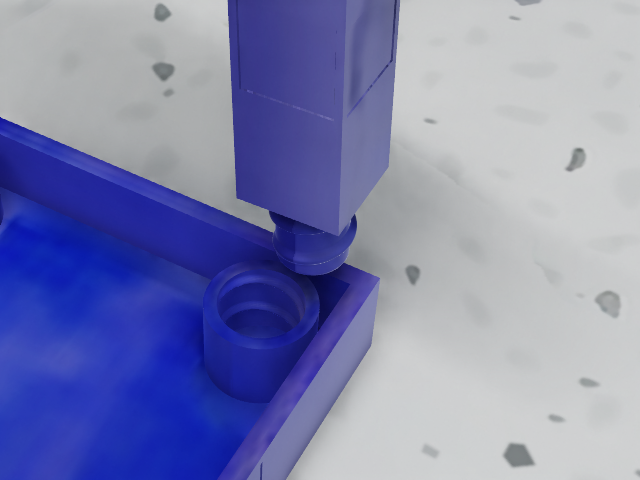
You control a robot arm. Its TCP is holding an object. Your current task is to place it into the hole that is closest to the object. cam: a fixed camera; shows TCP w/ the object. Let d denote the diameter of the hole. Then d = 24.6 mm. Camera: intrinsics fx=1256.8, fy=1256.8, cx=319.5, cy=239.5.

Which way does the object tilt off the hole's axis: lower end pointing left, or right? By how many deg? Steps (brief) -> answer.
Lower end at [312, 249]
50 mm back along its center line: [314, 109]
If it were straight, that would be at [322, 114]
The difference has a component of 7.8 px left
At about 4.01 px/mm, that's 7.8 / 4.01 = 1.9 mm
Its upper end leans asin(1.9 / 50) = 2° that way, so its lower end points right
Final answer: 2 degrees right
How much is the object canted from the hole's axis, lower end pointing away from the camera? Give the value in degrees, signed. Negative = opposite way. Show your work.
If it were straight, the object would be seen about 42° from end-on
It's seen about 44° from end-on
Its upper end leans 44 - 42 = 2° farther from the camera, so its lower end points closer to the camera
Final answer: -2
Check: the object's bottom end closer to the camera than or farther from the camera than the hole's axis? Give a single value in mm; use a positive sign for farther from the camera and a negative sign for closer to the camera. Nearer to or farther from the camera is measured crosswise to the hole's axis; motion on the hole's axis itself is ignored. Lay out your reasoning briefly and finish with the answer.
Lower end at [312, 249], hole at [261, 303]
Gap along the axis ≈ 11.8 mm
Pushed straight in, it lands at [310, 277]
Its miss has a component of 27.9 px farther from the camera
Scale that way ≈ 2.7 px/mm
Offset = 27.9 / 2.7 = 10.3 mm
Final answer: +10.3
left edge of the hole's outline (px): [216, 300]
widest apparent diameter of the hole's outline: 90 px
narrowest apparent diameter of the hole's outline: 68 px
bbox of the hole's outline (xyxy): [216, 269, 306, 338]
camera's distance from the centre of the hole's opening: 35.2 cm
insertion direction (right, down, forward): [-0.05, 0.68, 0.73]
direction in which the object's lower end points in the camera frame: [-0.01, 0.70, 0.71]
